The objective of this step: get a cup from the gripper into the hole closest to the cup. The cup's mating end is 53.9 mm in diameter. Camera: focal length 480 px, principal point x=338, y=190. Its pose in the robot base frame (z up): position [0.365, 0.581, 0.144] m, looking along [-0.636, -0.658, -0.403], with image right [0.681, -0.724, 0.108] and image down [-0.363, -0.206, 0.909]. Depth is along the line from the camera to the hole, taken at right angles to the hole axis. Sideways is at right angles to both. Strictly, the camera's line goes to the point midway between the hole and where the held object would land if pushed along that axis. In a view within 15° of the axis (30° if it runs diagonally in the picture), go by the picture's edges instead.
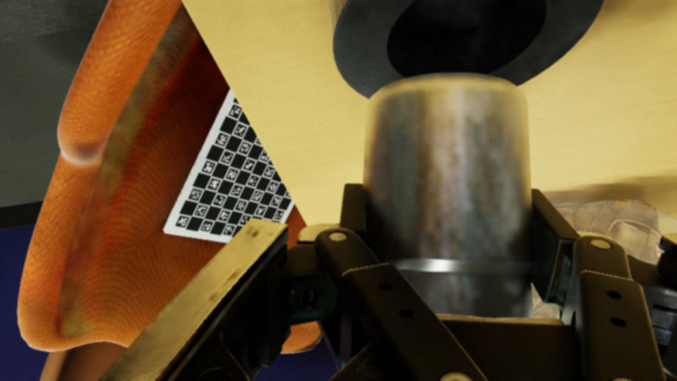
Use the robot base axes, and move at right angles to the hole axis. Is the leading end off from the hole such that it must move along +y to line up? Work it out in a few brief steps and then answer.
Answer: Move right ≈ 11.5 mm, along [0.90, -0.43, 0.00]
Move to the far side ≈ 1.7 mm, along [-0.43, -0.90, 0.00]
y: 11.5 × -0.43 + 1.7 × -0.9 = -6.5 mm
So: No
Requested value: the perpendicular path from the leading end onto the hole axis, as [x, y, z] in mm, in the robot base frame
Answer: [9.6, -6.5, 0.0]
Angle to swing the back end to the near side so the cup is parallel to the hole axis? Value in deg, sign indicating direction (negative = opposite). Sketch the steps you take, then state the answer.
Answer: If it were straight, the cup would be seen about 58° from end-on
It's seen about 72° from end-on
Its back end leans 72 - 58 = 14° to the far side, so its leading end points to the near side
So: +14
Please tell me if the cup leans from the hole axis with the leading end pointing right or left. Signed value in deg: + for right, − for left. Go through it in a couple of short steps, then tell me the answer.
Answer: Leading end at x=444, y=95
50 mm back along its center line: x=444, y=242
If it were straight, that would be at x=476, y=233
The difference has a component of 36.3 px left
At about 3.25 px/mm, that's 36.3 / 3.25 = 11.2 mm
Its back end leans asin(11.2 / 50) = 13° that way, so its leading end points right
So: +13
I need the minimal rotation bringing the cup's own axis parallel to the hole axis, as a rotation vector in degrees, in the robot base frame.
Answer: [-6, 17, 0]
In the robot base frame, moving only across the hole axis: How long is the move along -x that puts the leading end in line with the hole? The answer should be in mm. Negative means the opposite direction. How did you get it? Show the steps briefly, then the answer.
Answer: Move right ≈ 11.5 mm, along [0.90, -0.43, 0.00]
Move to the far side ≈ 1.7 mm, along [-0.43, -0.90, 0.00]
x: 11.5 × 0.9 + 1.7 × -0.43 = 9.6 mm
So: -9.6
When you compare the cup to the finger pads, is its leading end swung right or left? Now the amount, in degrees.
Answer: 0 degrees
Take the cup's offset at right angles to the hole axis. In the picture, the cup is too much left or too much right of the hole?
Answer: Too much left
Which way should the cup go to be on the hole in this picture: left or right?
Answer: right
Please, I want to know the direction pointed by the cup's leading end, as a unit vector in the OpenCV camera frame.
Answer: [0.03, -0.99, 0.12]
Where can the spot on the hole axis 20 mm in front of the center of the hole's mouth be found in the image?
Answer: x=477, y=82
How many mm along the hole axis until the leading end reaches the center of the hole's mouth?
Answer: 22.4 mm
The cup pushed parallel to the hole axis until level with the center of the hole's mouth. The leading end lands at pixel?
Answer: x=431, y=44
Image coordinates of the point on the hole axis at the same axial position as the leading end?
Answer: x=478, y=88
